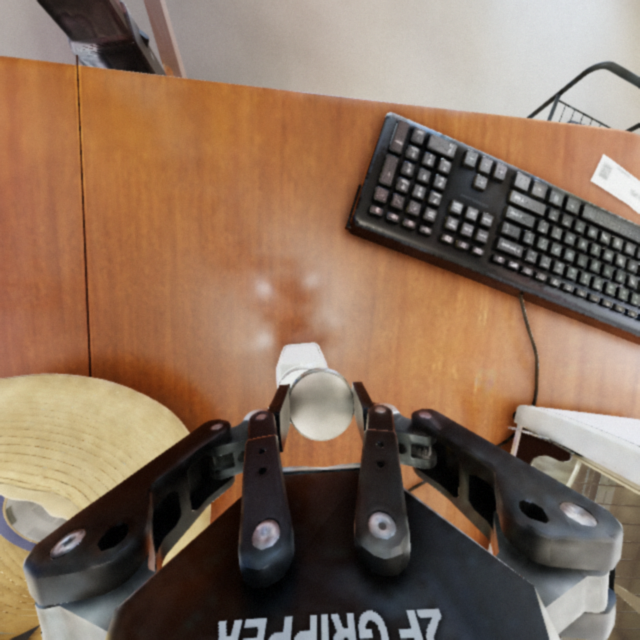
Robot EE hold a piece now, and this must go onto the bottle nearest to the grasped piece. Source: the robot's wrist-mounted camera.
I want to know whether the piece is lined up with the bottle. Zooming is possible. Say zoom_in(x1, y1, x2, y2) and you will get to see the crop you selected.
zoom_in(210, 300, 370, 460)
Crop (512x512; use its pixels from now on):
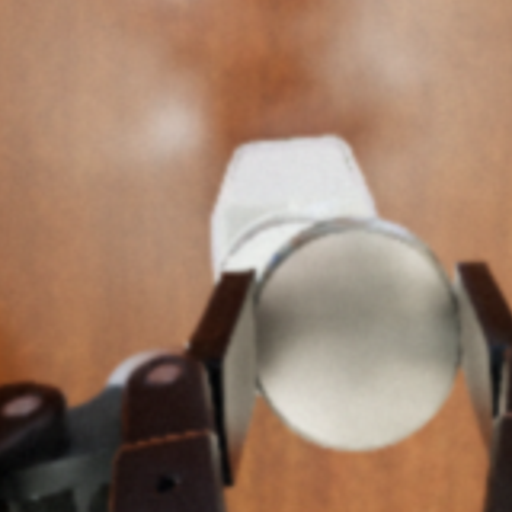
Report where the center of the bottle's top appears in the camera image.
(300, 317)
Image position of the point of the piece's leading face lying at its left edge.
(249, 338)
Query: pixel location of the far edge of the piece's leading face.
(368, 433)
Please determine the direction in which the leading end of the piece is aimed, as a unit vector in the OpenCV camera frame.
[0.00, 0.13, 0.99]
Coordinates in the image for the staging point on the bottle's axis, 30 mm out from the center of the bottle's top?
(304, 389)
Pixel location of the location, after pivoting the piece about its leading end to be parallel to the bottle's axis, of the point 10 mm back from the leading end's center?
(359, 344)
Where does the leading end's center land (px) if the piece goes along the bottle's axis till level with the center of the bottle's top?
(351, 309)
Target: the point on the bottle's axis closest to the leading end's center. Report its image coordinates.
(301, 331)
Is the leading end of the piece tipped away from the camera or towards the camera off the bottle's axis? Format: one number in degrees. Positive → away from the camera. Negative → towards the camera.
13
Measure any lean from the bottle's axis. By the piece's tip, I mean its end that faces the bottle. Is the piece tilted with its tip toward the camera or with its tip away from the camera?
It's tilted 13° with its tip away from the camera.
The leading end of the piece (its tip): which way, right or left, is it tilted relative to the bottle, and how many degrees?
Right, 4°
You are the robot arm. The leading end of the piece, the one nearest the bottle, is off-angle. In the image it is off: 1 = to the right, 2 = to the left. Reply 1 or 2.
1
